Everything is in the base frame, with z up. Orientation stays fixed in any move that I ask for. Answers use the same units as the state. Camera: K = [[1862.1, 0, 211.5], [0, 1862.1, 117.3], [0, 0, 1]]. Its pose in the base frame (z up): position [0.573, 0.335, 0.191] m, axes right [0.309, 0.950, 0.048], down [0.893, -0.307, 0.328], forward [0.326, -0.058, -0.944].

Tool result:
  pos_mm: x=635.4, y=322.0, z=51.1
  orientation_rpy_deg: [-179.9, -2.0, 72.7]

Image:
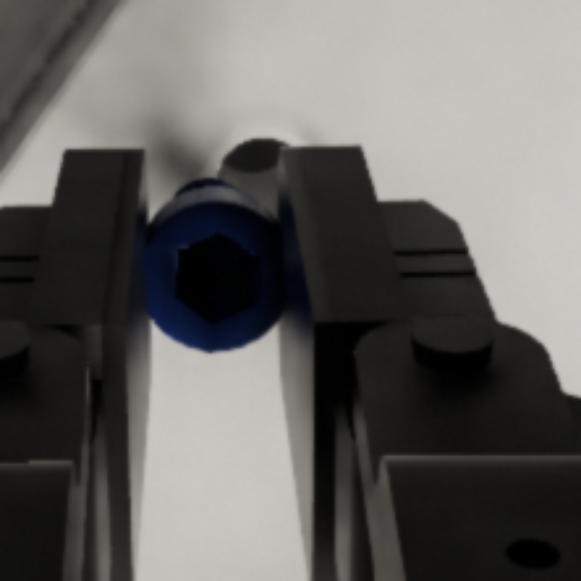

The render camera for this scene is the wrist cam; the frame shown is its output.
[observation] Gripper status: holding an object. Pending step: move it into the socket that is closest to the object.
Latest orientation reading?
[-179.9, -2.0, 72.7]
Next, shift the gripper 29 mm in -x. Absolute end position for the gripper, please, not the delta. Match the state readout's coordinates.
x=606.4, y=322.0, z=51.1
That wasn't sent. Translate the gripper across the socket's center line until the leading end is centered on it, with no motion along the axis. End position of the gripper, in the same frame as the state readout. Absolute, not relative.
x=635.1, y=328.0, z=51.1
